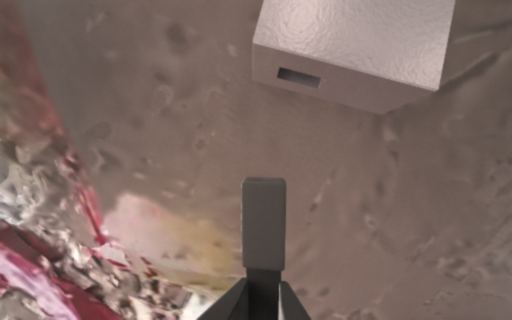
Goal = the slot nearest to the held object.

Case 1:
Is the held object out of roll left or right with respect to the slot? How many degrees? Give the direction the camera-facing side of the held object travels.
left, 7°
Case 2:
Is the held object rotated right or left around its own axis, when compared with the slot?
left
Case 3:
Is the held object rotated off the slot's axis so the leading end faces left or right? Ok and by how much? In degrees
left, 14°
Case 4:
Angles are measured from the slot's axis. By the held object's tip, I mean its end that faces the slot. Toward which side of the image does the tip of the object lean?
Left
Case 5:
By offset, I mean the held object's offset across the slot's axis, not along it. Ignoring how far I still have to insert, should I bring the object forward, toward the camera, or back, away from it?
I should bring it forward.
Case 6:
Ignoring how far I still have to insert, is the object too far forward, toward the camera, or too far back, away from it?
It's too far back.
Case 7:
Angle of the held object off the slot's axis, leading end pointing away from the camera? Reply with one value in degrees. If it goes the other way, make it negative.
-12
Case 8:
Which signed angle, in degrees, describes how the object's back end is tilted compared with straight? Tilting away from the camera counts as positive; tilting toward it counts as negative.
+12°
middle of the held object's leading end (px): (263,178)
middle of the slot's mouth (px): (300,78)
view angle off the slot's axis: 58°
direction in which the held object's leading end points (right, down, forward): [0.00, -0.99, -0.12]
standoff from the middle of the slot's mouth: 34.3 mm
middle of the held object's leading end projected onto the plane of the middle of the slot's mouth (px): (289,79)
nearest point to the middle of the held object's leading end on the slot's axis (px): (274,181)
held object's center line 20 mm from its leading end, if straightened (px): (247,241)
